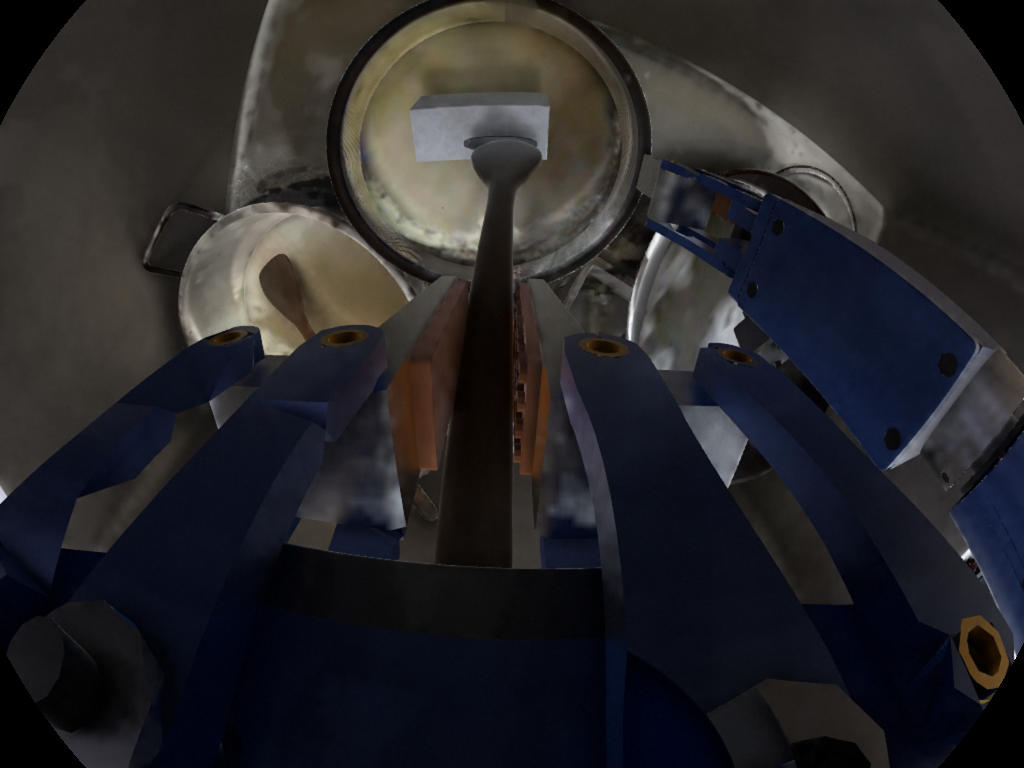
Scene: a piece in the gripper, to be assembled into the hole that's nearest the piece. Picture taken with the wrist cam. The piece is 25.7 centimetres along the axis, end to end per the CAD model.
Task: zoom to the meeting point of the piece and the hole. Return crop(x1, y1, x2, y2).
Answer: crop(410, 100, 610, 300)
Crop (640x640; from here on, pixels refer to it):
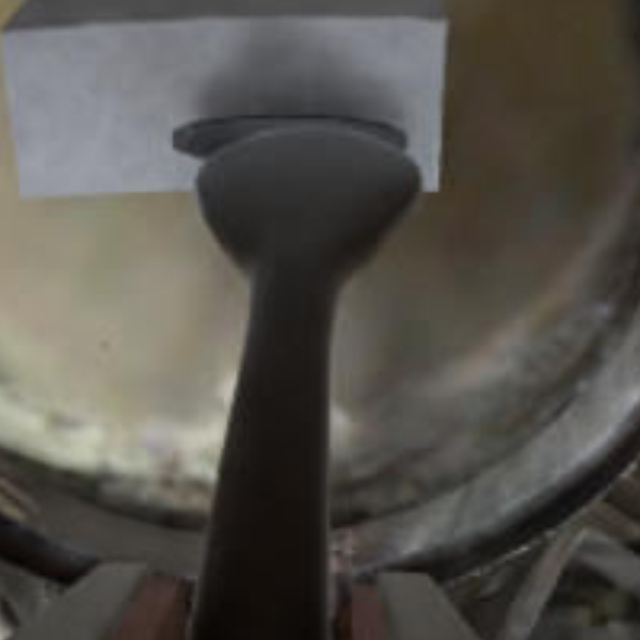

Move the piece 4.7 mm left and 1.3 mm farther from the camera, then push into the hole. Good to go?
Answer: No. Swing the piece's rear end 5 degrees farther from the camera, pivoting on its leading end. Then make that move, and guide it straight in.

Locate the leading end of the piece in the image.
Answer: x=314, y=136

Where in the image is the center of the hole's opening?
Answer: x=289, y=139

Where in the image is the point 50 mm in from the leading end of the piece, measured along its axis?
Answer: x=306, y=222

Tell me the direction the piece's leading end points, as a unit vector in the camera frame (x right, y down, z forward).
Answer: [0.02, -0.78, 0.63]

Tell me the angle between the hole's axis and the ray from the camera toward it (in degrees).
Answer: 21 degrees

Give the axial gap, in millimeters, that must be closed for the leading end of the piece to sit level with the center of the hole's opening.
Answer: 0.2 mm

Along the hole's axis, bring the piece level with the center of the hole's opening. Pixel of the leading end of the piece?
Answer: x=314, y=135
